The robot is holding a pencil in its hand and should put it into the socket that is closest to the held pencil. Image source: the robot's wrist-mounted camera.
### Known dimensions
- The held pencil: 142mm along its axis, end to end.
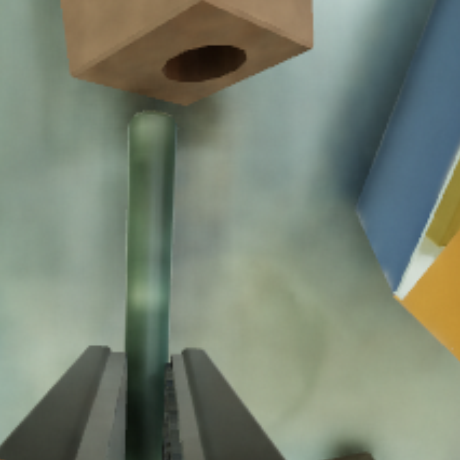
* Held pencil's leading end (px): (153, 118)
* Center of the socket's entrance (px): (204, 64)
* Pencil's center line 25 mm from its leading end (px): (148, 272)
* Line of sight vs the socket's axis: 70°
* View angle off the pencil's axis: 72°
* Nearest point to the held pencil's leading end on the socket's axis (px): (206, 92)
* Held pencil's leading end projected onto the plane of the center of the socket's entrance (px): (150, 92)

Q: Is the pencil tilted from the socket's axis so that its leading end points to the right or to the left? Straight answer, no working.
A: Right

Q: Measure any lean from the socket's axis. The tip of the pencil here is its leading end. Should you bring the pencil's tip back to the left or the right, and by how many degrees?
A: The left, 8°

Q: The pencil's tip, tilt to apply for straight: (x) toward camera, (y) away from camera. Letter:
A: x

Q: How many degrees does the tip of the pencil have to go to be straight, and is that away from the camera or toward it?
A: 2°, toward the camera

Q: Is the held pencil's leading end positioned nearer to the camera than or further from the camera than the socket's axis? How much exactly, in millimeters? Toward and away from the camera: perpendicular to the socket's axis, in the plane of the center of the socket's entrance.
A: 8.0 mm further

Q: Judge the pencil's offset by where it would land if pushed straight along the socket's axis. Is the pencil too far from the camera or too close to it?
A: Too far from the camera, by 8.0 mm.
